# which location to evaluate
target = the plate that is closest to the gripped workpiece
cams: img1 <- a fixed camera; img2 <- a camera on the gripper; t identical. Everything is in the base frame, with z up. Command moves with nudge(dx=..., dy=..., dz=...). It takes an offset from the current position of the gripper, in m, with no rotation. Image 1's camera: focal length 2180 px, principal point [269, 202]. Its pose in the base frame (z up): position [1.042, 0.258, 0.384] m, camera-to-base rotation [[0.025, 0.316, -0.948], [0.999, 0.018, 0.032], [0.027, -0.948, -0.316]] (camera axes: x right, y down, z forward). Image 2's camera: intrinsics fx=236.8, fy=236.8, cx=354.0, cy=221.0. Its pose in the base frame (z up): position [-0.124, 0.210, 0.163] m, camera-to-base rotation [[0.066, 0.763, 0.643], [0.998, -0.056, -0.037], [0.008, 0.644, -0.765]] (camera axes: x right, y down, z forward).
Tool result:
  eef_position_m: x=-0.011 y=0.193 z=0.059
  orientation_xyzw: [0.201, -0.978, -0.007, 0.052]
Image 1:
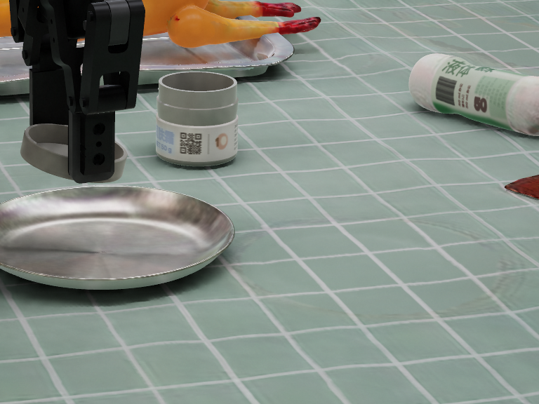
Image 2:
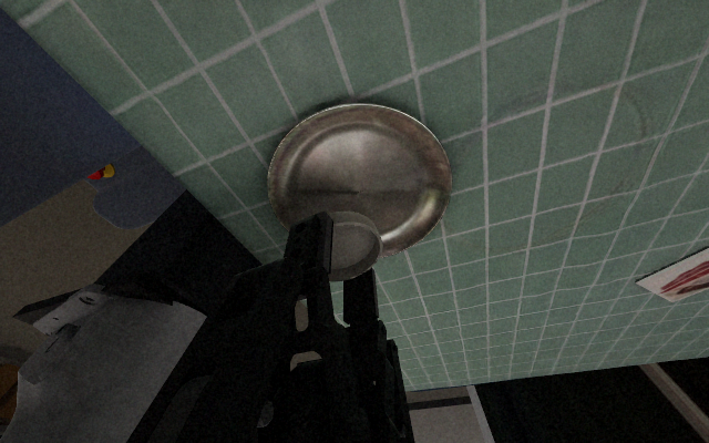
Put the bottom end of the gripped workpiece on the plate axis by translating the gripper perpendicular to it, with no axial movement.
nudge(dx=-0.005, dy=0.014, dz=0.000)
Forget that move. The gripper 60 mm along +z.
nudge(dx=0.000, dy=0.000, dz=0.060)
